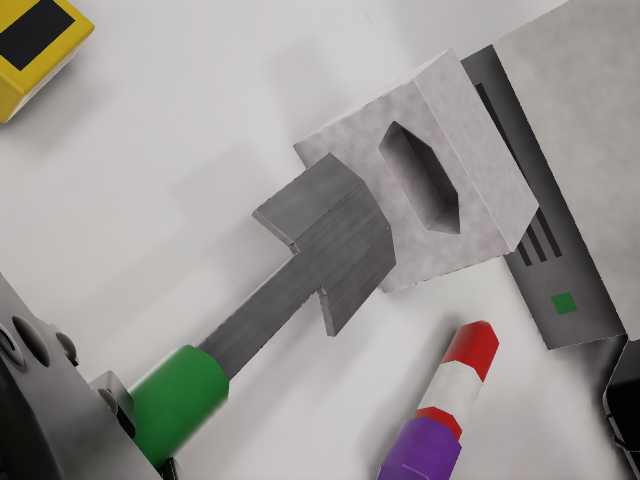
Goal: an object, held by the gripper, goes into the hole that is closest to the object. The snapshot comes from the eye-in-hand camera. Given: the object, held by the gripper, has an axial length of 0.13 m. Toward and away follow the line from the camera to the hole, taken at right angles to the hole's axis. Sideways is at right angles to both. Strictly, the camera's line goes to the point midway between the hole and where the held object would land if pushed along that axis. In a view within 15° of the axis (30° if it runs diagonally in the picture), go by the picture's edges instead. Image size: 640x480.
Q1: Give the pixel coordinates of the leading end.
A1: (359, 210)

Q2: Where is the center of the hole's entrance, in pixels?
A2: (423, 180)

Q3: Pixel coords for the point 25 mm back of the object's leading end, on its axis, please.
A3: (317, 251)

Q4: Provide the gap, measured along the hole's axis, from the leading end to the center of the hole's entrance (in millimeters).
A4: 22.1

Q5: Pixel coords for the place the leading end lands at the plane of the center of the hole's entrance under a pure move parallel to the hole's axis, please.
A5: (390, 179)

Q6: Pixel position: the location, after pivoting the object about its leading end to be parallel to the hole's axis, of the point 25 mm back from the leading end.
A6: (318, 252)

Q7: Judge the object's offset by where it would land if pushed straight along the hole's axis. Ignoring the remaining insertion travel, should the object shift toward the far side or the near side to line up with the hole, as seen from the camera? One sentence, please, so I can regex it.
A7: It should shift toward the near side.

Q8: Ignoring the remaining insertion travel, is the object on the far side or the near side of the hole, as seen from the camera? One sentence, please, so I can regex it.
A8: It is on the far side.

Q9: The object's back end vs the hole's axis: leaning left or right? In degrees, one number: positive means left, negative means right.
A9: 1
